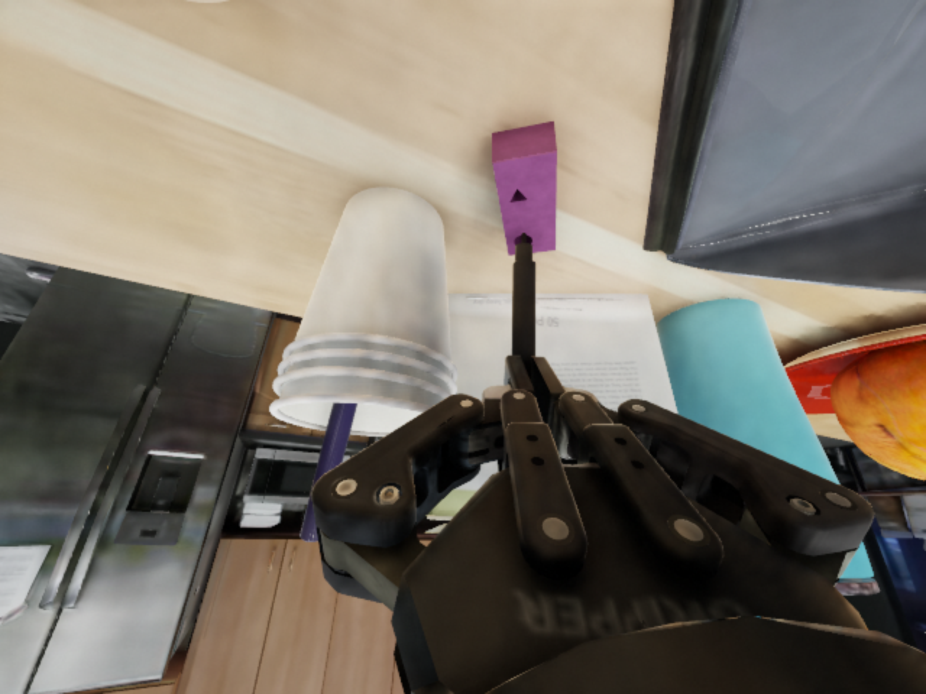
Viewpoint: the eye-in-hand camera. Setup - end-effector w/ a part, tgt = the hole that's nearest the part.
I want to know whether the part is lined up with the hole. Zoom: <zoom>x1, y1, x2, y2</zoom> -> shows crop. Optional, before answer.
<zoom>460, 160, 610, 310</zoom>
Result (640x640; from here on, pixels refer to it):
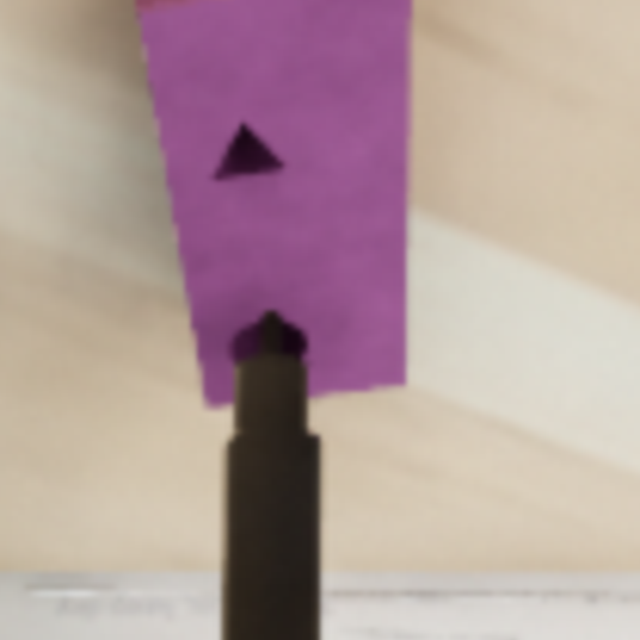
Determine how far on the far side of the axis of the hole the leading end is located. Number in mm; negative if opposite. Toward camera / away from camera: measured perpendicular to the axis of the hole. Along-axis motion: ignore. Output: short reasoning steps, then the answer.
Leading end at (271, 311), hole at (267, 346)
Gap along the axis ≈ 2.9 mm
Pushed straight in, it lands at (270, 291)
Its miss has a component of 54.7 px to the near side
Scale that way ≈ 5.8 px/mm
Offset = 54.7 / 5.8 = 9.4 mm
Answer: -9.4
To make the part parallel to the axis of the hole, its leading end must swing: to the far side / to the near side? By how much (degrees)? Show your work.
If it were straight, the part would be seen about 49° from end-on
It's seen about 66° from end-on
Its tail end leans 66 - 49 = 17° to the far side, so its leading end points to the near side
Answer: Far side, 17°
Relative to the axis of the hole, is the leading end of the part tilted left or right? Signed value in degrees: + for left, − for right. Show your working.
Leading end at (271, 311)
30 mm back along its center line: (269, 567)
If it were straight, that would be at (281, 532)
The difference has a component of 13.4 px left
At about 9.2 px/mm, that's 13.4 / 9.2 = 1.5 mm
Its tail end leans asin(1.5 / 30) = 3° that way, so its leading end points right
Answer: -3
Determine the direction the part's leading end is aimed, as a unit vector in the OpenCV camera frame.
[0.03, -0.99, 0.11]
